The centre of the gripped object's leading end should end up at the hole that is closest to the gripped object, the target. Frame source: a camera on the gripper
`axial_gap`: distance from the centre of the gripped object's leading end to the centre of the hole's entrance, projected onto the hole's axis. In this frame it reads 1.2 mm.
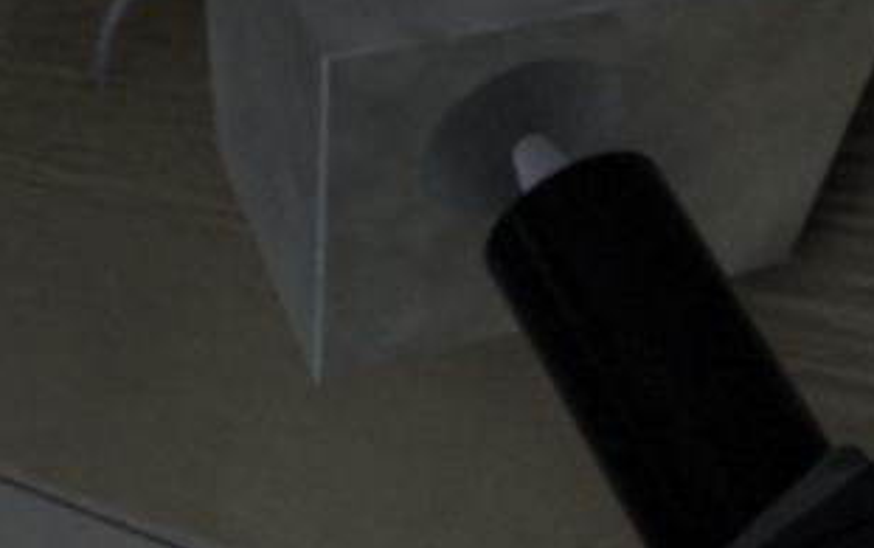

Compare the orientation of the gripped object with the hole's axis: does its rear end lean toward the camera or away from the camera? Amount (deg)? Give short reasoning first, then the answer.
Leading end at (528, 147)
50 mm back along its center line: (731, 484)
If it were straight, that would be at (706, 488)
The difference has a component of 9.6 px away from the camera
At about 3.36 px/mm, that's 9.6 / 3.36 = 2.9 mm
Its rear end leans asin(2.9 / 50) = 3° that way, so its leading end points toward the camera
Final answer: Away, 3°
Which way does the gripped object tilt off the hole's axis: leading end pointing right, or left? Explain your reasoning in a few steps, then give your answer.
Leading end at (528, 147)
50 mm back along its center line: (731, 484)
If it were straight, that would be at (706, 488)
The difference has a component of 23.5 px right
At about 9.15 px/mm, that's 23.5 / 9.15 = 2.6 mm
Its rear end leans asin(2.6 / 50) = 3° that way, so its leading end points left
Final answer: Left
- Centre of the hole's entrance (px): (525, 141)
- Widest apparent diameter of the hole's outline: 220 px
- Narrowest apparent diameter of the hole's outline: 133 px
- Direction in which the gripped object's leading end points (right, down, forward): [-0.47, -0.83, 0.32]
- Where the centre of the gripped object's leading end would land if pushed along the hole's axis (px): (525, 140)
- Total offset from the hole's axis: 0.2 mm
